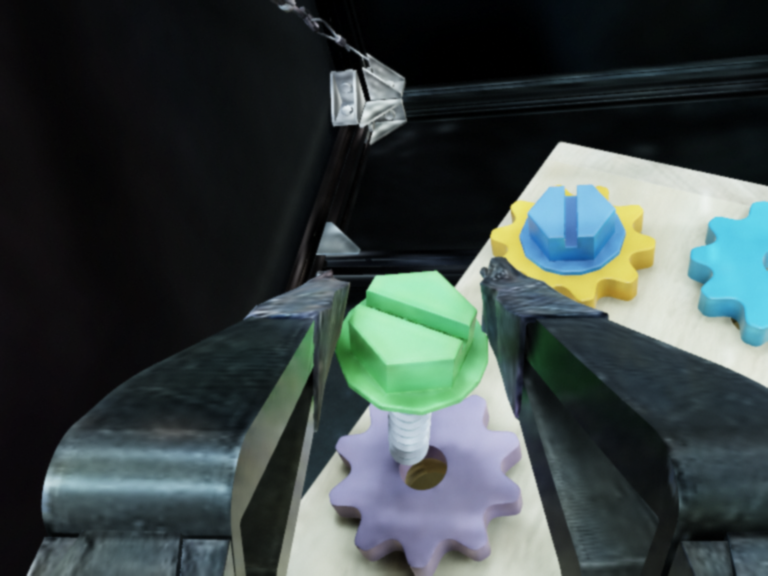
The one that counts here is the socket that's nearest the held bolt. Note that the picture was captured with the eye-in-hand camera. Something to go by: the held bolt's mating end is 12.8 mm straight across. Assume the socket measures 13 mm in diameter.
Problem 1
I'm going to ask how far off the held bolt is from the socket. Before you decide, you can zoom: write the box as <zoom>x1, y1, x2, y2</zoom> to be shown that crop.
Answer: <zoom>320, 340, 500, 520</zoom>
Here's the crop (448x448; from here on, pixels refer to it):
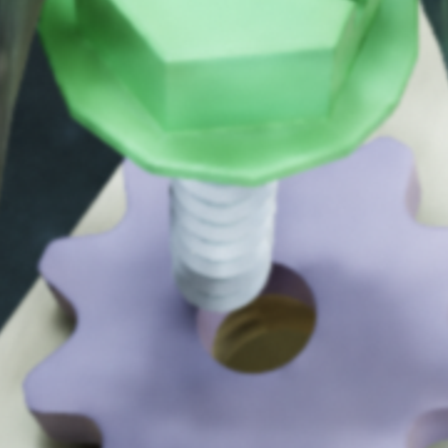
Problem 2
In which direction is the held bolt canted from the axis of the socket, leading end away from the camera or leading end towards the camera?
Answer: Away
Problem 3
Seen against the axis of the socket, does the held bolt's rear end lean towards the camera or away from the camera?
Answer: Towards
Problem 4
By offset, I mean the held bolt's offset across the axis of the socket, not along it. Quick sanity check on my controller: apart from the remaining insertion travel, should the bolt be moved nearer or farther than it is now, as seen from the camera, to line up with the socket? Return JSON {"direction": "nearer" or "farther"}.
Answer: {"direction": "nearer"}
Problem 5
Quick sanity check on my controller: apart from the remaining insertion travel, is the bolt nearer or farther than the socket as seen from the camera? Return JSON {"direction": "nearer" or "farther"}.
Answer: {"direction": "farther"}
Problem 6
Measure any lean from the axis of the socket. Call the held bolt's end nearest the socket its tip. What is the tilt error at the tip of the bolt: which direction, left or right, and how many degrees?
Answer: Left, 11°
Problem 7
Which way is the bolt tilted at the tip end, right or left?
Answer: Left
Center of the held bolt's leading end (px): [220, 268]
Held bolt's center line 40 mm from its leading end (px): [227, 70]
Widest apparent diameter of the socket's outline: 120 px
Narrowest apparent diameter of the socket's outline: 109 px
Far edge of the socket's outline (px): [235, 265]
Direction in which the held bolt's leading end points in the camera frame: [0.01, 0.64, 0.77]
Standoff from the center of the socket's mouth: 3.7 mm
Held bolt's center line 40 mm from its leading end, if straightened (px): [137, 69]
